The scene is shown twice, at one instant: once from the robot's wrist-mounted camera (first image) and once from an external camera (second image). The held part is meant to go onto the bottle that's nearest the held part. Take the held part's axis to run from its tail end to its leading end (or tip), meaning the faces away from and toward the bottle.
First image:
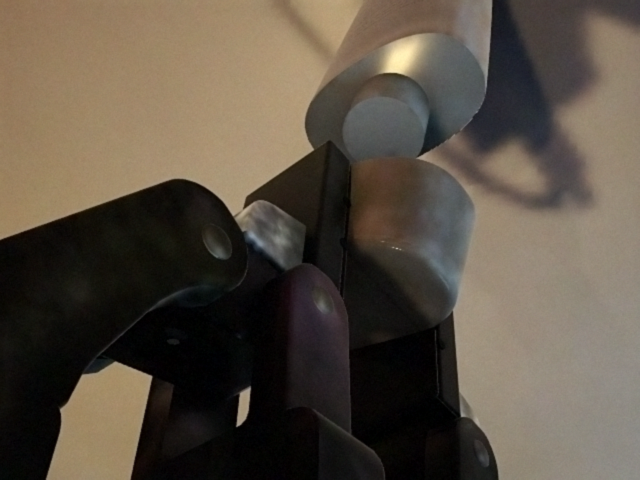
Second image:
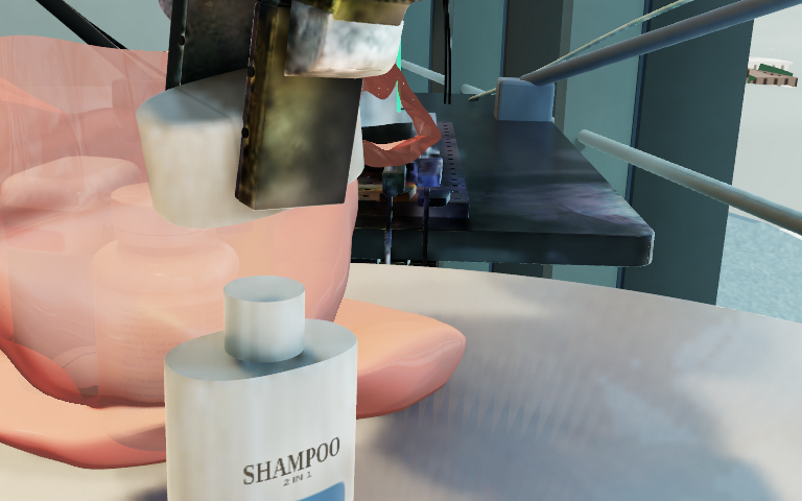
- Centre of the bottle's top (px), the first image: (382, 135)
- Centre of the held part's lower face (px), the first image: (365, 223)
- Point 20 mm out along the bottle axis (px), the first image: (369, 180)
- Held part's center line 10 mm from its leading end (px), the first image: (352, 260)
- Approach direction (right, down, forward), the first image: [0.20, -0.56, 0.80]
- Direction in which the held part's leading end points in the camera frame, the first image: [0.29, -0.71, 0.64]
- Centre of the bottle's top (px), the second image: (264, 288)
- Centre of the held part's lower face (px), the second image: (262, 184)
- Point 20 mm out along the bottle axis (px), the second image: (264, 201)
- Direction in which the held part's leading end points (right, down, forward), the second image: [0.04, 0.87, 0.49]
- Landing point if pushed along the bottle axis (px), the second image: (261, 298)
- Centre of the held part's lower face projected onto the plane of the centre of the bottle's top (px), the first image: (382, 162)

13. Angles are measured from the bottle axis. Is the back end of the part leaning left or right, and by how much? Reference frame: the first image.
Left, 3°

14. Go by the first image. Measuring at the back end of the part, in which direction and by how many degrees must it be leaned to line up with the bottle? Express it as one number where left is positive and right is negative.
-3°

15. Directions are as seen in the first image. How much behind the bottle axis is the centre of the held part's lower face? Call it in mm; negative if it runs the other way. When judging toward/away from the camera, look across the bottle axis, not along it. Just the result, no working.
6.5

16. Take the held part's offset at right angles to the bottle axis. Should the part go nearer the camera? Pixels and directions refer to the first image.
Yes

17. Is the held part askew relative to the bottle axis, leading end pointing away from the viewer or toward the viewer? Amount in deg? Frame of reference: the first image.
13° toward

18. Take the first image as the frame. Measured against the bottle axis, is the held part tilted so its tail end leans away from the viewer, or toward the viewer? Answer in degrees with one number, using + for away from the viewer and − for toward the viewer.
13

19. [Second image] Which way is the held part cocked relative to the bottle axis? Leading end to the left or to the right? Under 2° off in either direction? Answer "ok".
Right

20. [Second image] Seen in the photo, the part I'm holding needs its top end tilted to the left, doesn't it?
No
